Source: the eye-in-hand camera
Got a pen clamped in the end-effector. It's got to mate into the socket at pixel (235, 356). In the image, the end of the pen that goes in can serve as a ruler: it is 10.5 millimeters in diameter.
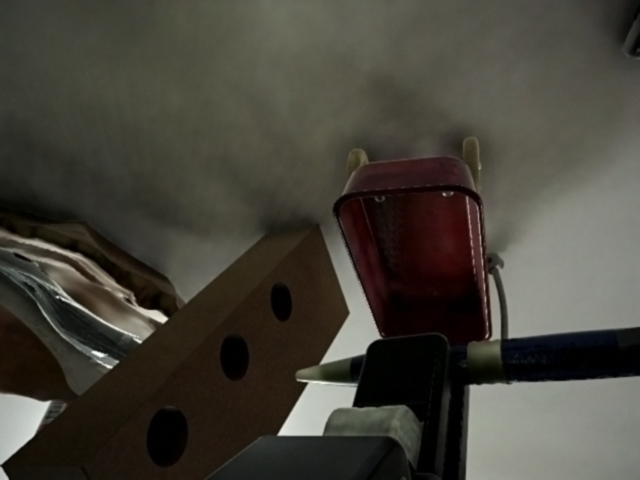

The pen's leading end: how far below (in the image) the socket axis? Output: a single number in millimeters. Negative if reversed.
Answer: 7.4
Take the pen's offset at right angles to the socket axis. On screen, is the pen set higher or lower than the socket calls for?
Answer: lower
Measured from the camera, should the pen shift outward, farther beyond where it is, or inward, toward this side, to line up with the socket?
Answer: Outward
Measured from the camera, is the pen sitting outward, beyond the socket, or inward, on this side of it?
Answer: Inward
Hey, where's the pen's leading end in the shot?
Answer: (297, 375)
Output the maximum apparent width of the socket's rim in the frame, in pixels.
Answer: 48 px
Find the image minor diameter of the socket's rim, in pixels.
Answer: 29 px
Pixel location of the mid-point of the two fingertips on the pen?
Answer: (420, 360)
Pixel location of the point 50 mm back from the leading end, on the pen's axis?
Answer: (468, 363)
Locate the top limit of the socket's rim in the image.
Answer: (234, 332)
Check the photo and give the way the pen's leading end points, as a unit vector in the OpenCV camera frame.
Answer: [-0.88, 0.17, 0.44]
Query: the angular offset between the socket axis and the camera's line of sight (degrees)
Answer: 53°
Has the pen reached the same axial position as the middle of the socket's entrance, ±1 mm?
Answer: no
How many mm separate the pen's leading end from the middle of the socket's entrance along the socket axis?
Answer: 30.3 mm
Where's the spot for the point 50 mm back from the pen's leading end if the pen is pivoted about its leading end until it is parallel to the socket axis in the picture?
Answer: (468, 364)
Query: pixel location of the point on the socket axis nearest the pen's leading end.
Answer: (313, 349)
